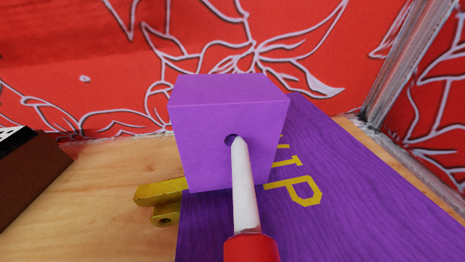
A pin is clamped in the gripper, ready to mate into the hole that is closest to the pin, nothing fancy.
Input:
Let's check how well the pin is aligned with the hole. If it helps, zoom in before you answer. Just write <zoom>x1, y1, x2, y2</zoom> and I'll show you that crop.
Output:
<zoom>190, 100, 290, 200</zoom>
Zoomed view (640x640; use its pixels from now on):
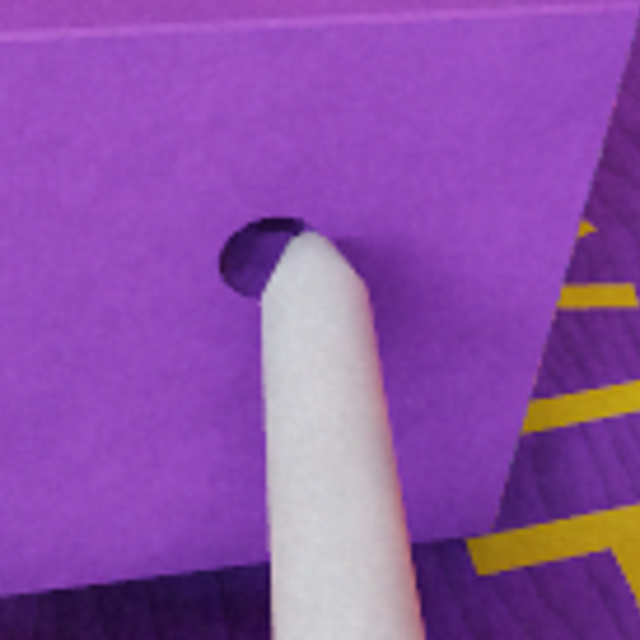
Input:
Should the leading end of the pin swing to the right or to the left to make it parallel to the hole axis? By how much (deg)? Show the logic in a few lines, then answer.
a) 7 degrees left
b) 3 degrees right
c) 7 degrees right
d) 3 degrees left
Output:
Leading end at [309, 248]
20 mm back along its center line: [330, 458]
If it were straight, that would be at [369, 453]
The difference has a component of 39.2 px to the left
At about 15.91 px/mm, that's 39.2 / 15.91 = 2.5 mm
Its rear end leans asin(2.5 / 20) = 7° that way, so its leading end points to the right
=> a
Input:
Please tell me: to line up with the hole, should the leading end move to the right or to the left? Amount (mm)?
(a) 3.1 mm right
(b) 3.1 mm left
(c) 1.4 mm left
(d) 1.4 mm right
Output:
b
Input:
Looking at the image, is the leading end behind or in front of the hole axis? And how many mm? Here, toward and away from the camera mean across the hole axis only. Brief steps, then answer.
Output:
Leading end at [309, 248], hole at [272, 259]
Gap along the axis ≈ 5.1 mm
Pushed straight in, it lands at [297, 209]
Its miss has a component of 41.5 px toward the viewer
Scale that way ≈ 8.87 px/mm
Offset = 41.5 / 8.87 = 4.7 mm
=> 4.7 mm in front
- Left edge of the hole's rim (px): [219, 273]
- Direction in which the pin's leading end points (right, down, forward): [-0.03, -0.62, 0.78]
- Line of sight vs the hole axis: 42 degrees
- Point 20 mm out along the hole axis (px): [318, 445]
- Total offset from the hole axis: 5.6 mm
